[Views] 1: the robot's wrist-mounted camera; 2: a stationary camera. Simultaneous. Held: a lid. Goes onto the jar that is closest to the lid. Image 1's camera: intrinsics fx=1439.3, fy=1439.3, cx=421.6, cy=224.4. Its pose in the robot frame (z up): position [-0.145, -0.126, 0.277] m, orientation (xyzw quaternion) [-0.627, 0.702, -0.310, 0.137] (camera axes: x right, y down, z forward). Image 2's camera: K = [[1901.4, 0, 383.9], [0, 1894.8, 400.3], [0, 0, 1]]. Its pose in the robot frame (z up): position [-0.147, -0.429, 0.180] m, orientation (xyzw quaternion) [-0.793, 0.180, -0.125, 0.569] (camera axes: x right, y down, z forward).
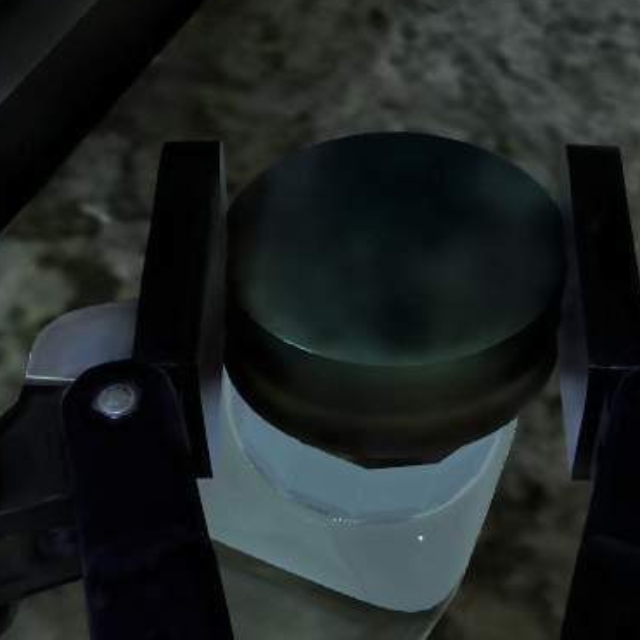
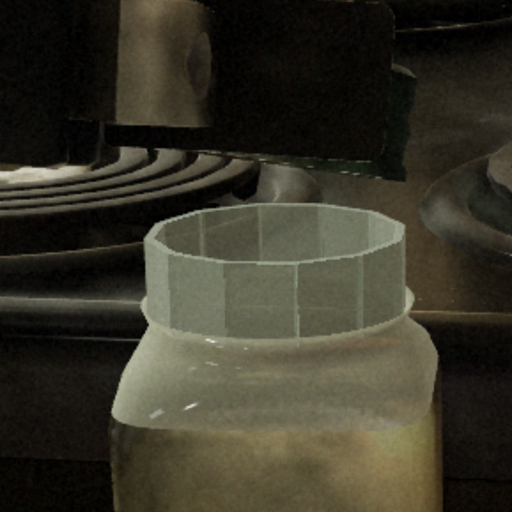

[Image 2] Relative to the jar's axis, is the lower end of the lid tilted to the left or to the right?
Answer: Left
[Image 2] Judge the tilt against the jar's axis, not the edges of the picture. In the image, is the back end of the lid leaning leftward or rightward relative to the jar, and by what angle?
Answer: Rightward, 10°
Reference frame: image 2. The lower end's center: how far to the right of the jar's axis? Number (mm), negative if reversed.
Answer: -3.0
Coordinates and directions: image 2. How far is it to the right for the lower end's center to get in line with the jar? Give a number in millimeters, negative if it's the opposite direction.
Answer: 3.0
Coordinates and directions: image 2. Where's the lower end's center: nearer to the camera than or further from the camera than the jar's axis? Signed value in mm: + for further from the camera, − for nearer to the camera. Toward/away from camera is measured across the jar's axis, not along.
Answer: -0.4
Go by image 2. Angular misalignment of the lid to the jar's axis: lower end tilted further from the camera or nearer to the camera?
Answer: Nearer
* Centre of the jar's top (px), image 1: (378, 352)
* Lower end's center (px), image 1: (391, 326)
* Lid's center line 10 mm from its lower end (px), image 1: (391, 269)
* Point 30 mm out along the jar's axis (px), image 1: (421, 219)
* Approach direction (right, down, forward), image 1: [-0.20, 0.61, 0.77]
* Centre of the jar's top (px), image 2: (276, 231)
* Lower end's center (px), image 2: (254, 161)
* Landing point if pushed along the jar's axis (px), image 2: (256, 232)
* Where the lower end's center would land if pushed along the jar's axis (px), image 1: (376, 370)
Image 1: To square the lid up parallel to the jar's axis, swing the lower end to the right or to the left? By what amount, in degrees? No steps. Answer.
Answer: 12° left
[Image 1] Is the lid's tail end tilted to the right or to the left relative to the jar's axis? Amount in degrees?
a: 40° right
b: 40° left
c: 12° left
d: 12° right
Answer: c
